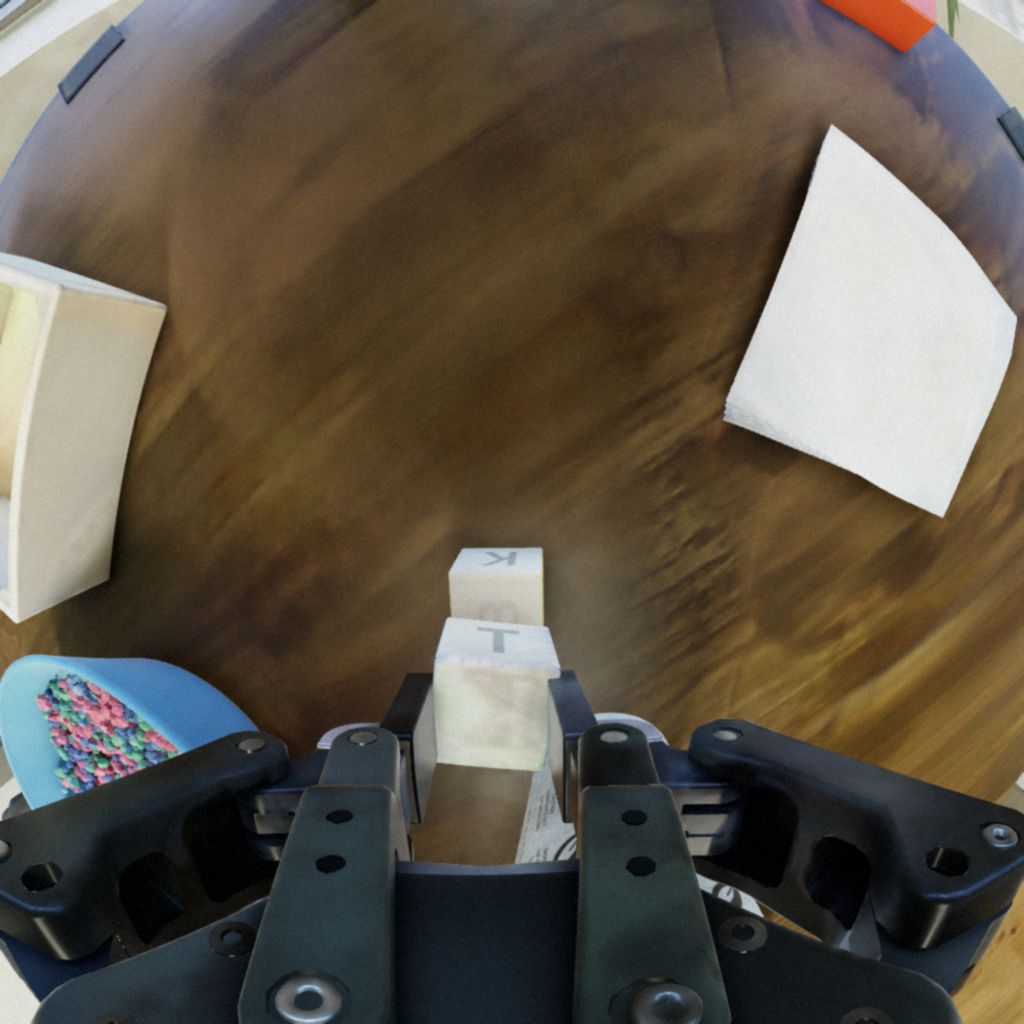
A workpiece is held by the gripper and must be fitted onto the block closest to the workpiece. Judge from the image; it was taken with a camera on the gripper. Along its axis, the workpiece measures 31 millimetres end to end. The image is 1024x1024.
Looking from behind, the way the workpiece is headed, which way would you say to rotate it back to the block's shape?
Counterclockwise.
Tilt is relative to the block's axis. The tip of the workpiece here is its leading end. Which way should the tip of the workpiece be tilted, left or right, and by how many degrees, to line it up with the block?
Right, 4 degrees
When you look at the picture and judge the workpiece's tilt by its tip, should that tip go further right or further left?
The tip should go further right.
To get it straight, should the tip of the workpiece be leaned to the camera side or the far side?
Lean it 6° to the camera side.
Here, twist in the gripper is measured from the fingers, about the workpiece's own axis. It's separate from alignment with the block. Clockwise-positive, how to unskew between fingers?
-8°
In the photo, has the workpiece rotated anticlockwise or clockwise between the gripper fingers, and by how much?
It has rotated 8° clockwise between the fingers.
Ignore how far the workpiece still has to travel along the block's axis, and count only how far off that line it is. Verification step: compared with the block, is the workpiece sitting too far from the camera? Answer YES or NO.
YES
